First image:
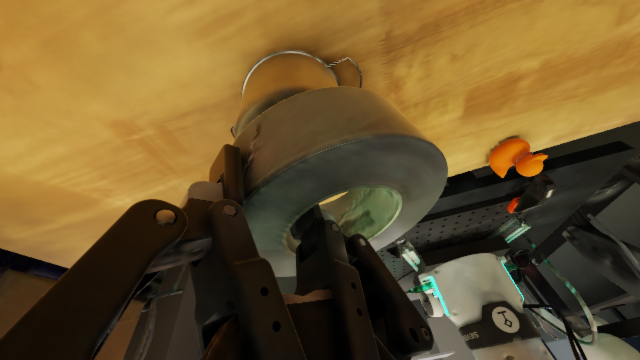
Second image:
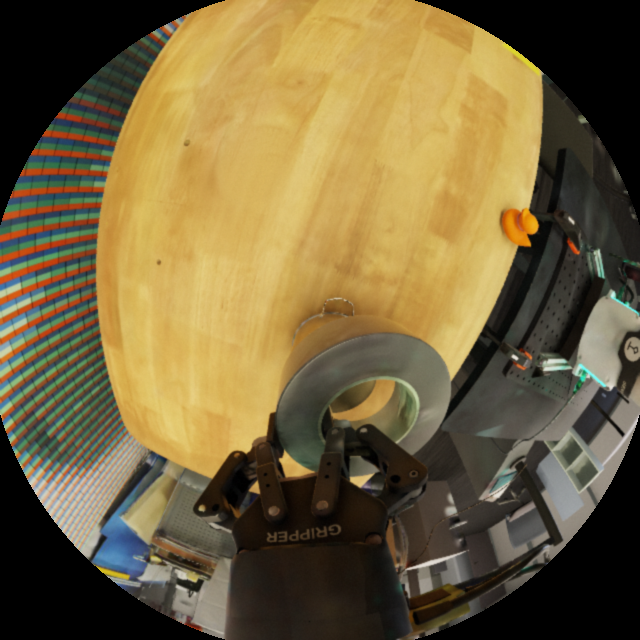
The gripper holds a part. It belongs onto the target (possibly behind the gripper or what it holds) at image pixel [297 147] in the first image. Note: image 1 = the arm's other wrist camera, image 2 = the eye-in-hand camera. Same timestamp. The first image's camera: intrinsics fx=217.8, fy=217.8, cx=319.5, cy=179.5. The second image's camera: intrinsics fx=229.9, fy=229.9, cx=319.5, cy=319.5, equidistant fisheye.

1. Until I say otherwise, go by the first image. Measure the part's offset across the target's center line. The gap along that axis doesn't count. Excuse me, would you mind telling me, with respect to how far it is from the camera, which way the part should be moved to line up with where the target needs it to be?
Nearer the camera
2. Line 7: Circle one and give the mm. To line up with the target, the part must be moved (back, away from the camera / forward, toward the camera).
Forward, toward the camera, 18.2 mm
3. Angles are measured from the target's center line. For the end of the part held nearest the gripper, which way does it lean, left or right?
right
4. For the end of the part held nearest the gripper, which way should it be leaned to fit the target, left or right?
left
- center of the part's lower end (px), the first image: [322, 176]
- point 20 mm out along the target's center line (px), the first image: [299, 165]
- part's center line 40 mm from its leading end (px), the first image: [340, 219]
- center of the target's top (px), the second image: [330, 382]
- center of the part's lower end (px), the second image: [357, 389]
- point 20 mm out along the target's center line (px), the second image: [330, 395]
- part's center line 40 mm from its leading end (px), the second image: [368, 416]
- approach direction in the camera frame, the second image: [0.03, -0.38, 0.93]
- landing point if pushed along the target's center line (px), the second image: [355, 379]
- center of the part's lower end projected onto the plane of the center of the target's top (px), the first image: [319, 162]
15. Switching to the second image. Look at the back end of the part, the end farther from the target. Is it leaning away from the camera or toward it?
Toward it
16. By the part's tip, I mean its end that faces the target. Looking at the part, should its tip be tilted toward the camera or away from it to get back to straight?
toward
